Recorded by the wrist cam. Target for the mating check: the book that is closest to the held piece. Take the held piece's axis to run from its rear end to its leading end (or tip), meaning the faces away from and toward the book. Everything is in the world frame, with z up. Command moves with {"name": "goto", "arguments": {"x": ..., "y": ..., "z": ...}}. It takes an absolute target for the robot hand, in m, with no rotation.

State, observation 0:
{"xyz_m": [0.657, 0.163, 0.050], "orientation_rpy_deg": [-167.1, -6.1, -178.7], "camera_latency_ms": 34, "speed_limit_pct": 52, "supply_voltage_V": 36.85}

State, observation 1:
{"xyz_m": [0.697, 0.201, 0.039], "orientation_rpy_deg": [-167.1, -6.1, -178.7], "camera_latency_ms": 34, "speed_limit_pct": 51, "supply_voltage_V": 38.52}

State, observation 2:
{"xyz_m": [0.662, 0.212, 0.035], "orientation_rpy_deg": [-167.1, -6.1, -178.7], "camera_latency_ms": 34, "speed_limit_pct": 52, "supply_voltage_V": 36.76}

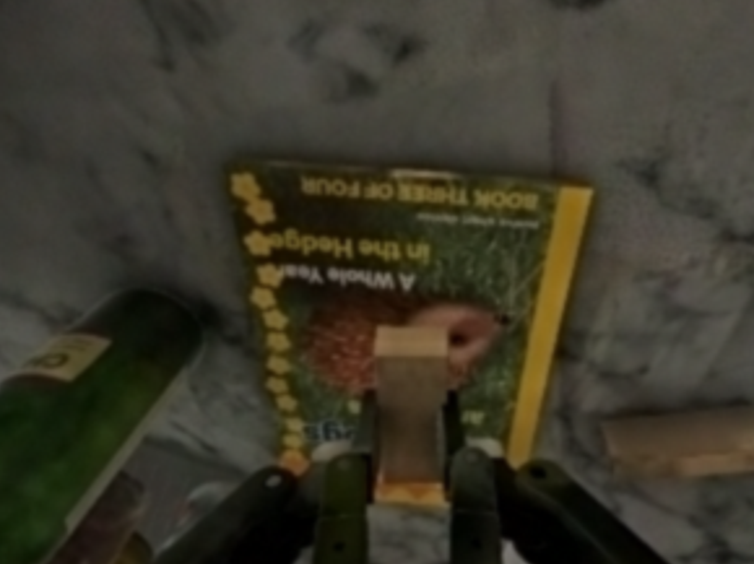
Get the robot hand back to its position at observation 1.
{"name": "goto", "arguments": {"x": 0.697, "y": 0.201, "z": 0.039}}
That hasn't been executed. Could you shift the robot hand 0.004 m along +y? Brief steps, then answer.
Now at [0.662, 0.212, 0.035]
Move by [0.000, 0.004, 0.000]
x: 0.662 + 0.000 = 0.662
y: 0.212 + 0.004 = 0.216
z: 0.035 + 0.000 = 0.035
Final answer: {"name": "goto", "arguments": {"x": 0.662, "y": 0.216, "z": 0.035}}
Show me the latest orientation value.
[-167.1, -6.1, -178.7]
